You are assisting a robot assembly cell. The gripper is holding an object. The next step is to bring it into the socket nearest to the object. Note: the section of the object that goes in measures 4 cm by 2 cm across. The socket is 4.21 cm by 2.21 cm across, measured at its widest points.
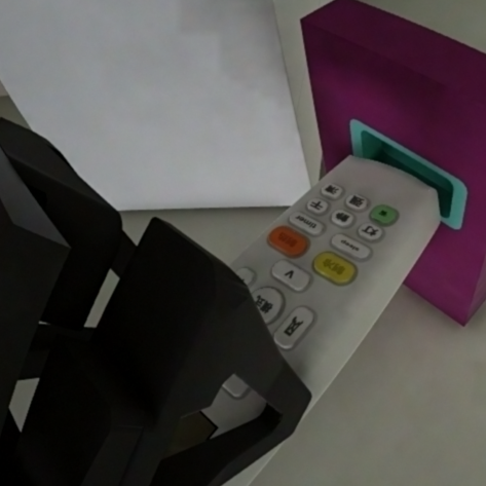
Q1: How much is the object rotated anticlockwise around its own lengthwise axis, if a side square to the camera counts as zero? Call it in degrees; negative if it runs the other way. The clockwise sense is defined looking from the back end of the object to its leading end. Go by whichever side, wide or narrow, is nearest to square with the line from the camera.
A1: 35
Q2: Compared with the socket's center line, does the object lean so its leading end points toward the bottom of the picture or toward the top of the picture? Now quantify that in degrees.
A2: up, 4°
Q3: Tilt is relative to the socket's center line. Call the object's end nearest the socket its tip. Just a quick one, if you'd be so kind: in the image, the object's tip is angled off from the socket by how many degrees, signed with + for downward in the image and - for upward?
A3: -4°
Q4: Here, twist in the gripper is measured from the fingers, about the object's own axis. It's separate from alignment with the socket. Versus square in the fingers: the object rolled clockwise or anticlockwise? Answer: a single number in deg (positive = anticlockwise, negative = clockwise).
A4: -1
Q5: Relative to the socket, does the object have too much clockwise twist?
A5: No.
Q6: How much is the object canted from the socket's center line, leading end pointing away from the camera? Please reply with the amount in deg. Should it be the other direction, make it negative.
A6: 1
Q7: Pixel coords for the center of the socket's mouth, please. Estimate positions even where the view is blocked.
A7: [404, 174]
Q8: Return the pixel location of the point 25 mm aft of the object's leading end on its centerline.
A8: [355, 231]
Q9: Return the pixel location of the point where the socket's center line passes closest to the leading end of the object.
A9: [396, 182]
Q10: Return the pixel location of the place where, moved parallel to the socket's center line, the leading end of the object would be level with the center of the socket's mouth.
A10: [407, 175]
